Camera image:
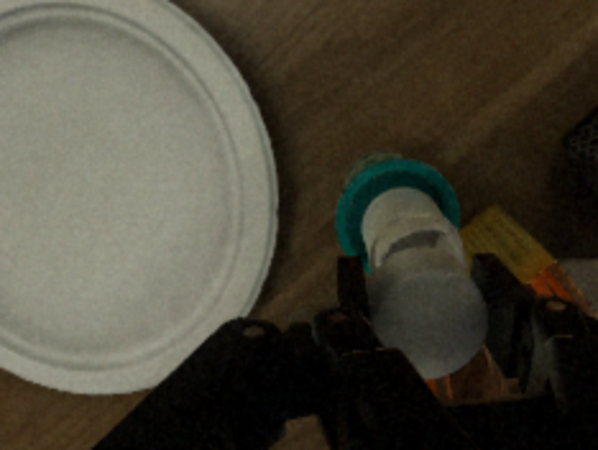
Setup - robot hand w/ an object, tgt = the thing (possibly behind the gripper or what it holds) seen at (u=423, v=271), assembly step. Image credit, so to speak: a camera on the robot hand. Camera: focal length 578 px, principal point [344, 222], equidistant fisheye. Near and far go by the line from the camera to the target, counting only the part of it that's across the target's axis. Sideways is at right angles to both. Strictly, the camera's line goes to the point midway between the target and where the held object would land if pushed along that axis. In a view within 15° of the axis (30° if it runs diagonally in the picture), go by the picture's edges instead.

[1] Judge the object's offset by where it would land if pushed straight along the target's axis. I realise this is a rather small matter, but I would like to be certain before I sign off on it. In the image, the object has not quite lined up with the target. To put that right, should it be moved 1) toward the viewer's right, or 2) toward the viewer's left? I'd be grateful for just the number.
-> 1

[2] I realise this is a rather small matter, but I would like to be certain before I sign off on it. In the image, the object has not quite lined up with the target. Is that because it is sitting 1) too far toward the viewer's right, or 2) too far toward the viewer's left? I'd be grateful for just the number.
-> 2
